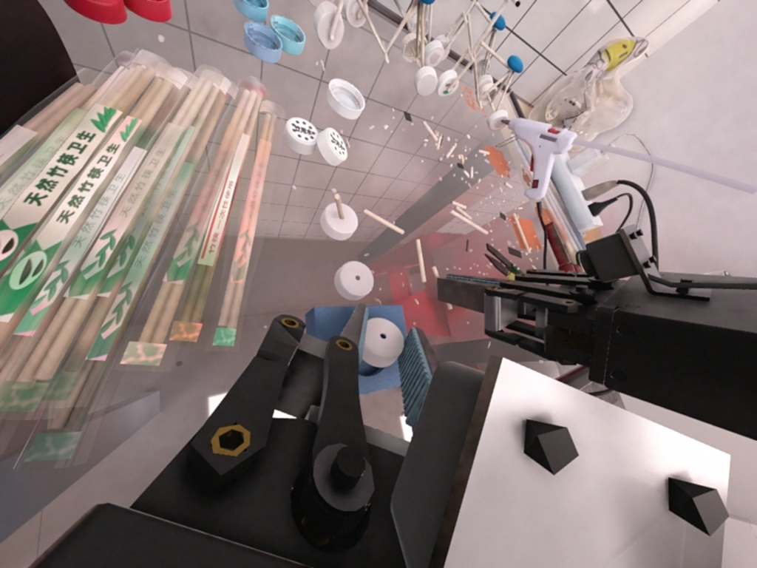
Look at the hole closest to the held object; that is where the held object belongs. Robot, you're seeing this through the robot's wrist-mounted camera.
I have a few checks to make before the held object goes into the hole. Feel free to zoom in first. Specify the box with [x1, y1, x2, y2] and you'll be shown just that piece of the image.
[330, 300, 440, 410]
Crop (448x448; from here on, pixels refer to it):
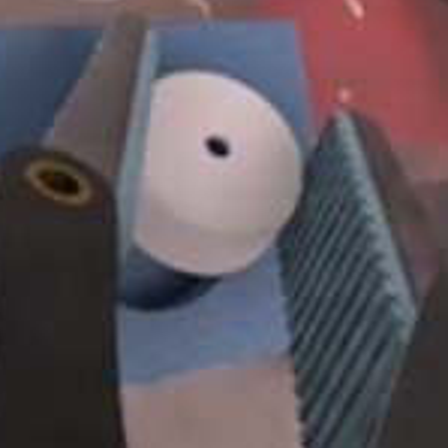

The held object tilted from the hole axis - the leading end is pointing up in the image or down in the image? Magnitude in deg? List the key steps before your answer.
Leading end at x=192, y=185
10 mm back along its center line: x=215, y=151
If it were straight, that would be at x=223, y=178
The difference has a component of 28.6 px up in the image
At about 6.67 px/mm, that's 28.6 / 6.67 = 4.3 mm
Its back end leans asin(4.3 / 10) = 25° that way, so its leading end points down in the image
Answer: 25° down

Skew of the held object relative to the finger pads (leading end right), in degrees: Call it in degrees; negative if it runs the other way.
0

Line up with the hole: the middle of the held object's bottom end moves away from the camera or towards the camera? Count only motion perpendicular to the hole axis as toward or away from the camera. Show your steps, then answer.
Leading end at x=192, y=185, hole at x=156, y=198
Gap along the axis ≈ 6.6 mm
Pushed straight in, it lands at x=173, y=189
Its miss has a component of 18.5 px away from the camera
Scale that way ≈ 5.33 px/mm
Offset = 18.5 / 5.33 = 3.5 mm
Answer: towards

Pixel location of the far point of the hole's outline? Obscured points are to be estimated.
x=243, y=179

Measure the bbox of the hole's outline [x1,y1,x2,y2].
[57, 93, 246, 312]

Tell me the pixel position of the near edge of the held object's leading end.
x=108, y=202

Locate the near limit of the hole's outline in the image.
x=59, y=219

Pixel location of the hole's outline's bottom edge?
x=177, y=309
